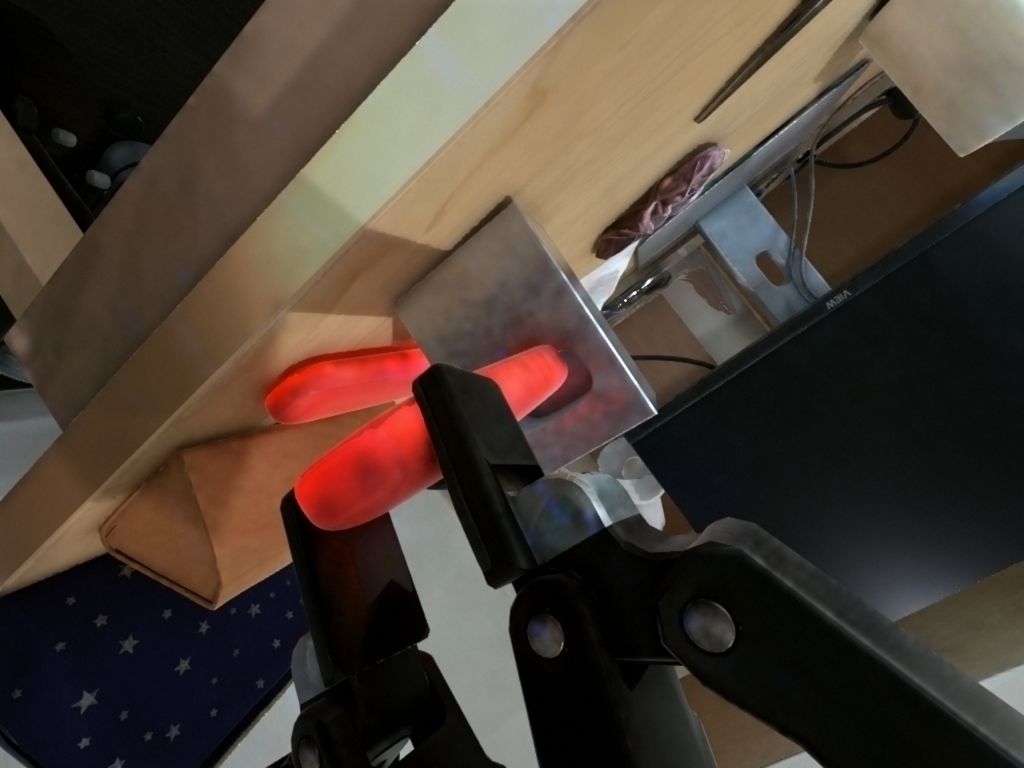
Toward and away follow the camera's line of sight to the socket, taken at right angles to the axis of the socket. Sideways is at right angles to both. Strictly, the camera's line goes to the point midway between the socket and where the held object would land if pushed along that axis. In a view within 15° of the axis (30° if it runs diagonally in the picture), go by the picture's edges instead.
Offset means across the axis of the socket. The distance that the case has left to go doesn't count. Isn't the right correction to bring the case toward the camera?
Yes
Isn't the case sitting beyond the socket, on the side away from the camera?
Yes
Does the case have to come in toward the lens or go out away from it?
in
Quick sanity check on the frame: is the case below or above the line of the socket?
Above
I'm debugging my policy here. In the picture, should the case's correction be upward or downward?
Downward
